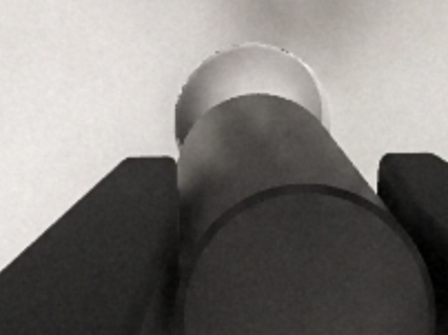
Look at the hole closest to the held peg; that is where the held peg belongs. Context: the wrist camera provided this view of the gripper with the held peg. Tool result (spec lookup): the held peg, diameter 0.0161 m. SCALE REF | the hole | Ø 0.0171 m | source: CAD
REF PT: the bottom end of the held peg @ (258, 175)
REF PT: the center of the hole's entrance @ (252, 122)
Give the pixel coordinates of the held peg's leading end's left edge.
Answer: (176, 175)

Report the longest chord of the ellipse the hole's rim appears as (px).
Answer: 158 px

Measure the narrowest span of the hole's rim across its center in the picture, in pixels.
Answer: 154 px

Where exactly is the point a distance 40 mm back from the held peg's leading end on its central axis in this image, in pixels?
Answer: (293, 279)

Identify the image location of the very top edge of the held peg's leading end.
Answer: (257, 92)

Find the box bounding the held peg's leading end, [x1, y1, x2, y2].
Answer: [176, 92, 340, 259]

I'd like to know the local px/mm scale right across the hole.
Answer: 9.0

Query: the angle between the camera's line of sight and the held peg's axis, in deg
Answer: 10°

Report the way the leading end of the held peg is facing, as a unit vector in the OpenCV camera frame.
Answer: [-0.01, 0.06, 1.00]

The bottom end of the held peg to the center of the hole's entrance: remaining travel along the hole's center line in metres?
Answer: Unclear from nearly end-on: probably 0.0140 to 0.0300 m. A look from the side would help.

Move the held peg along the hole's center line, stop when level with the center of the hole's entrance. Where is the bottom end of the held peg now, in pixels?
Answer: (246, 149)

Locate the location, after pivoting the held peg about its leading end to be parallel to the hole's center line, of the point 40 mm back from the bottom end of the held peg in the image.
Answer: (301, 275)

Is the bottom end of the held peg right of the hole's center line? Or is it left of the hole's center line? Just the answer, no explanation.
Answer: left

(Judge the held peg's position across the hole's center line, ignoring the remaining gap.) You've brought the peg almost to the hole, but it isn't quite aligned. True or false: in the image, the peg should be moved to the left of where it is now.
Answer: False

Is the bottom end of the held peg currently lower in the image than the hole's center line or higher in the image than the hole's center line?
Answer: lower

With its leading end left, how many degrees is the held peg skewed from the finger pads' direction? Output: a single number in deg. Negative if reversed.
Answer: -1

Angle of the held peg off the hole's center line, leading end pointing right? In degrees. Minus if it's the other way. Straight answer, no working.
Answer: 1

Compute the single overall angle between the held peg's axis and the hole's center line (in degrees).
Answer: 1°
